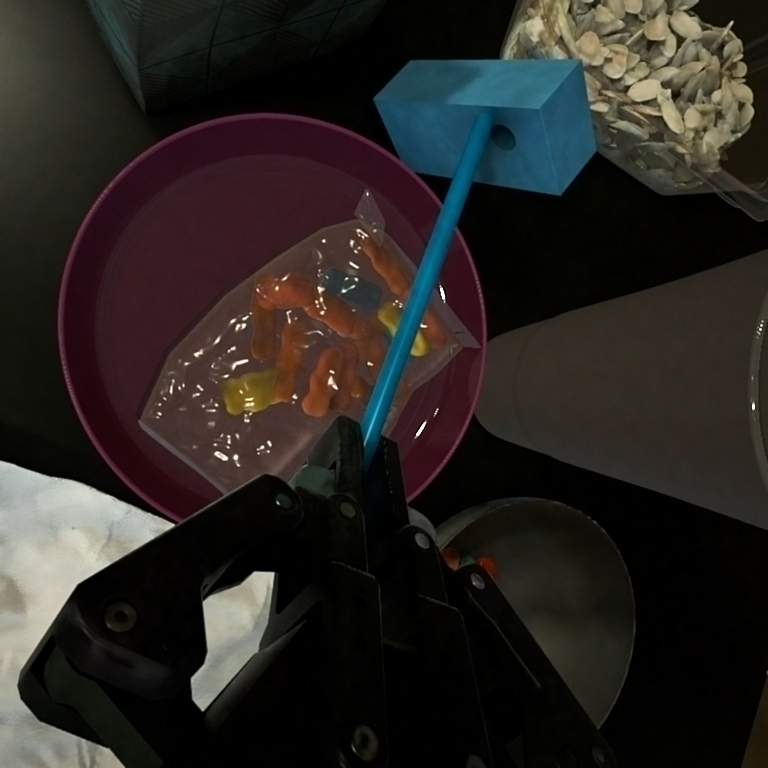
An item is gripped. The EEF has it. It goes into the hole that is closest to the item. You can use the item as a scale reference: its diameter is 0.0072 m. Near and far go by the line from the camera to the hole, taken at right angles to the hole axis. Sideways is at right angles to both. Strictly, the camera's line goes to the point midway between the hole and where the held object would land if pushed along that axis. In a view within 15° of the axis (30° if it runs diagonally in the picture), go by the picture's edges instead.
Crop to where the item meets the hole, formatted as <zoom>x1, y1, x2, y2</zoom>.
<zoom>410, 40, 570, 200</zoom>
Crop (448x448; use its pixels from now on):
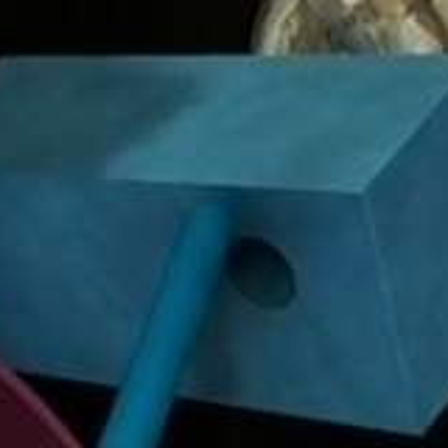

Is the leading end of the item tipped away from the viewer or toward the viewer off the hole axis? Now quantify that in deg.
7 degrees away

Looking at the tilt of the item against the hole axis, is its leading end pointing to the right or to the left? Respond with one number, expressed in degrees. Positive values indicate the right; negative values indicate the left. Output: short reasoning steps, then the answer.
Leading end at (211, 218)
30 mm back along its center line: (148, 388)
If it were straight, that would be at (84, 360)
The difference has a component of 66.8 px to the right
At about 7.53 px/mm, that's 66.8 / 7.53 = 8.9 mm
Its rear end leans asin(8.9 / 30) = 17° that way, so its leading end points to the left
=> -17

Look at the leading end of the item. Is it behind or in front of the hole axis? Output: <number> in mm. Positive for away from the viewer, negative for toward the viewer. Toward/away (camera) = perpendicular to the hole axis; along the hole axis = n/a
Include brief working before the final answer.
Leading end at (211, 218), hole at (260, 273)
Gap along the axis ≈ 3.1 mm
Pushed straight in, it lands at (223, 204)
Its miss has a component of 22.4 px toward the viewer
Scale that way ≈ 4.84 px/mm
Offset = 22.4 / 4.84 = 4.6 mm
=> -4.6
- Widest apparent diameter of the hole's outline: 86 px
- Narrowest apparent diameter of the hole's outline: 57 px
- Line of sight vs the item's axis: 47 degrees
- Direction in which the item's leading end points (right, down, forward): [0.33, -0.89, 0.31]
